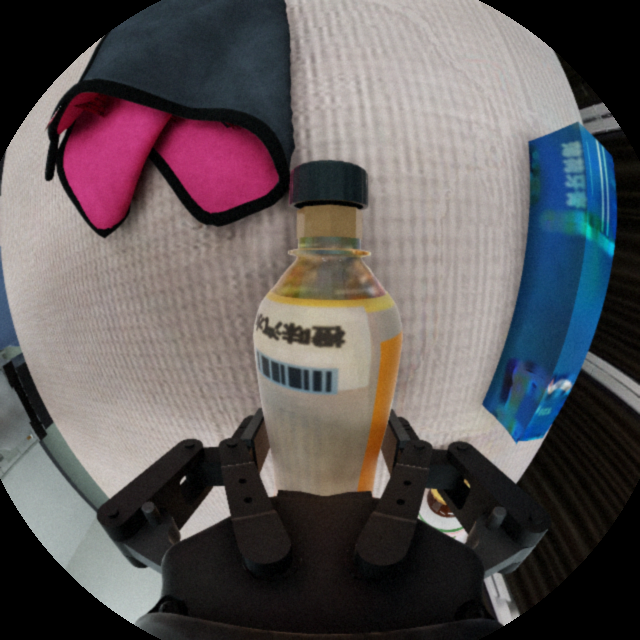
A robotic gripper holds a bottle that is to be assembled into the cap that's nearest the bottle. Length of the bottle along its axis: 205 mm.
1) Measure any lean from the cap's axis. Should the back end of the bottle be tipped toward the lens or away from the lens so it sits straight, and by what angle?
Away from the lens, 2°
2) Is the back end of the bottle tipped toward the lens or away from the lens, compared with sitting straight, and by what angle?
Toward the lens, 2°
